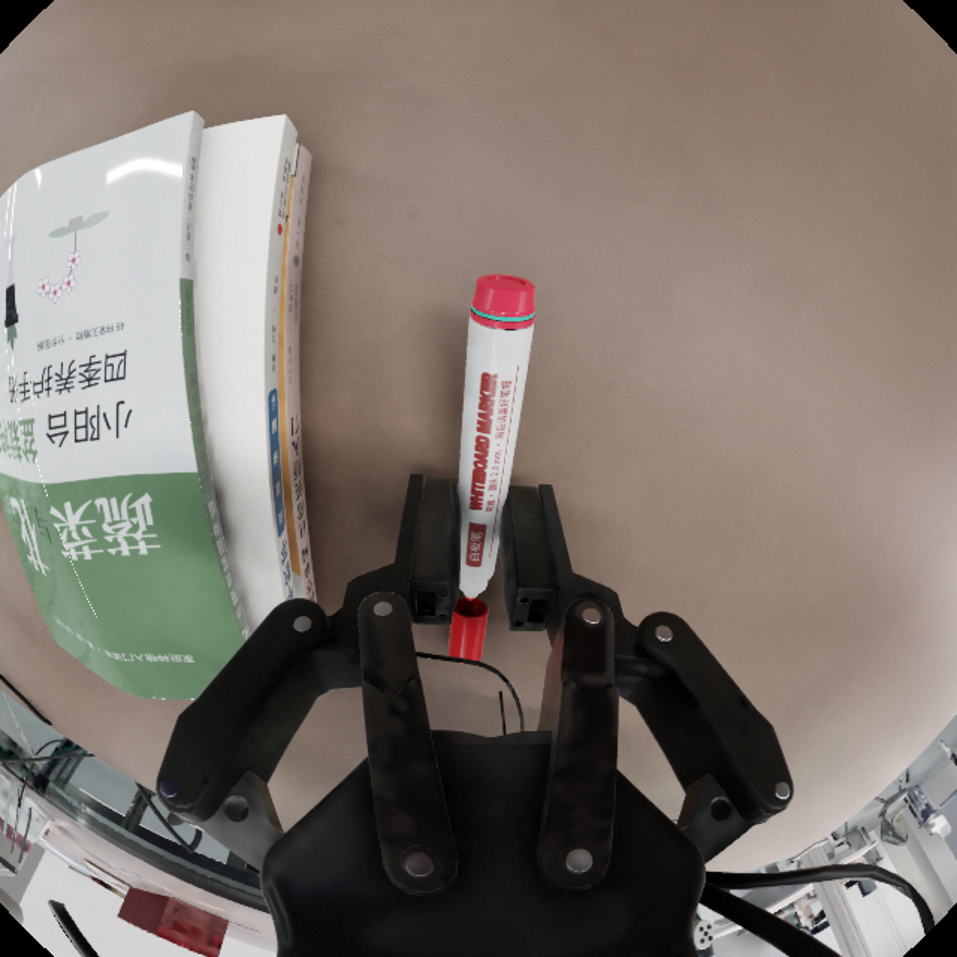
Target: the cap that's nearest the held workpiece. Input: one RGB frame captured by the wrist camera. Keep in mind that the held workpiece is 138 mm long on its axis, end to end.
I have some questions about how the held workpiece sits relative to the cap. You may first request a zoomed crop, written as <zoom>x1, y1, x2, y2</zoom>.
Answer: <zoom>390, 500, 540, 650</zoom>
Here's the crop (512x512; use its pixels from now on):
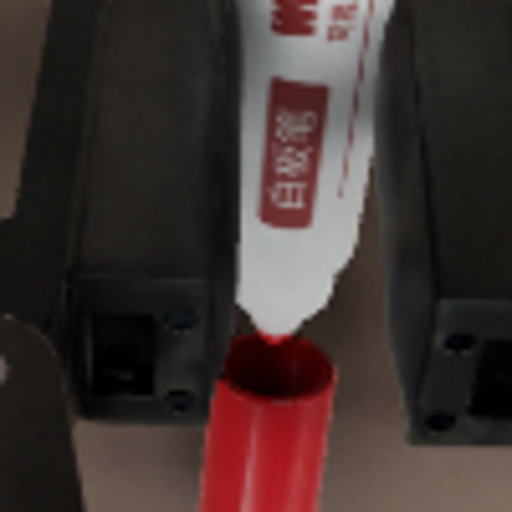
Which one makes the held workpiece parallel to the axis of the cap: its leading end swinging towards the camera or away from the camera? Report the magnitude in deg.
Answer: Towards, 21 degrees
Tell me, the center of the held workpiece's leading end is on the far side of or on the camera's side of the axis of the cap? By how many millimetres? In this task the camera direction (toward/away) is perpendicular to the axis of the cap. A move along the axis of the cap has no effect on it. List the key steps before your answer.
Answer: Leading end at (274, 339), cap at (273, 366)
Gap along the axis ≈ 5.0 mm
Pushed straight in, it lands at (270, 368)
Its miss has a component of 2.8 px towards the camera
Scale that way ≈ 4.49 px/mm
Offset = 2.8 / 4.49 = 0.6 mm
Answer: Camera's side, 0.6 mm
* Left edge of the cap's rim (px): (222, 360)
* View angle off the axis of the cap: 53 degrees
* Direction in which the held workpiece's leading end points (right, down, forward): [-0.08, 0.74, 0.67]
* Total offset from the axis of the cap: 0.7 mm
